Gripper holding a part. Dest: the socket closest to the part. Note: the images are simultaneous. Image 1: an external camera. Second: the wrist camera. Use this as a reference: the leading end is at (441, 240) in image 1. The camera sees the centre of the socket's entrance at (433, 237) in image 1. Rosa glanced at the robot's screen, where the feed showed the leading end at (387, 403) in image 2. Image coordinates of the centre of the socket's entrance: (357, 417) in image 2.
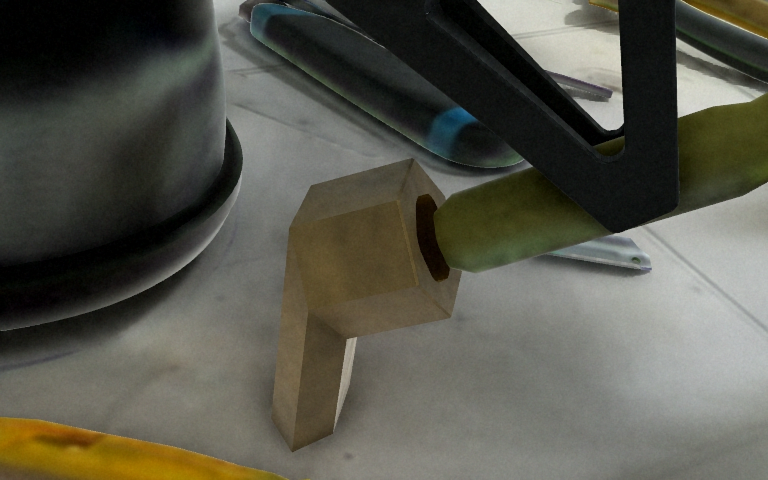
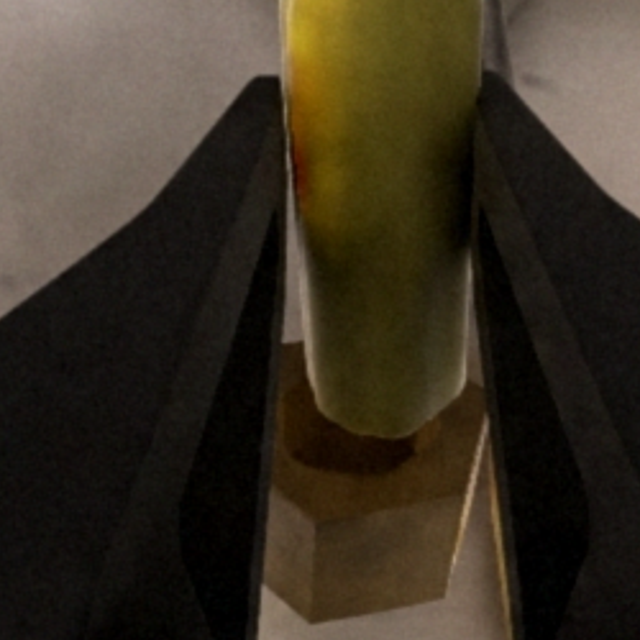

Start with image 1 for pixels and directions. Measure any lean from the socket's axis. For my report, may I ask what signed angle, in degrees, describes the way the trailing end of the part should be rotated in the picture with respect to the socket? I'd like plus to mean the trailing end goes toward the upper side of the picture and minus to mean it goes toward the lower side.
-3.6°

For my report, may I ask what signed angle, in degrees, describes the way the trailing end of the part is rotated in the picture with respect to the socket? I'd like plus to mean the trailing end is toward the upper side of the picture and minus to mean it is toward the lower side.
+3.6°

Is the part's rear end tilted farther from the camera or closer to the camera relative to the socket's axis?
Farther

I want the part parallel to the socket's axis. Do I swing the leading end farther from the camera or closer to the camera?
Farther

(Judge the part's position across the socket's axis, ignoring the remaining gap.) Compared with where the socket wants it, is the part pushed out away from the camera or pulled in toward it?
Pulled in

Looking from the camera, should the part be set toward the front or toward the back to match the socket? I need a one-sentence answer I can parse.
It should be set toward the back.

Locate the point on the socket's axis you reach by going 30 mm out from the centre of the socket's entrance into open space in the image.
(560, 207)

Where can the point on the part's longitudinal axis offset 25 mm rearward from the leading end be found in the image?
(548, 207)

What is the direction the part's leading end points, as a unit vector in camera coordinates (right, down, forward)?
[-0.91, 0.28, 0.32]

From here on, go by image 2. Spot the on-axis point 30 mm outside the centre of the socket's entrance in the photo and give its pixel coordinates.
(369, 255)

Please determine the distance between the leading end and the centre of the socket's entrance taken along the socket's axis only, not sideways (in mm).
2.9

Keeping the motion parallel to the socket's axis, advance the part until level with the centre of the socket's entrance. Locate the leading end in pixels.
(385, 417)

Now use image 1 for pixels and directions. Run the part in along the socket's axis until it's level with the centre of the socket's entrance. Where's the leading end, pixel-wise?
(429, 243)

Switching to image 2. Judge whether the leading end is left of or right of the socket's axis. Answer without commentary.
Right

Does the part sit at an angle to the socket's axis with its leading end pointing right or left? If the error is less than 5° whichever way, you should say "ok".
ok

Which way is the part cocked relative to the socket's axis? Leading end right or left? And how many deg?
3.6° right
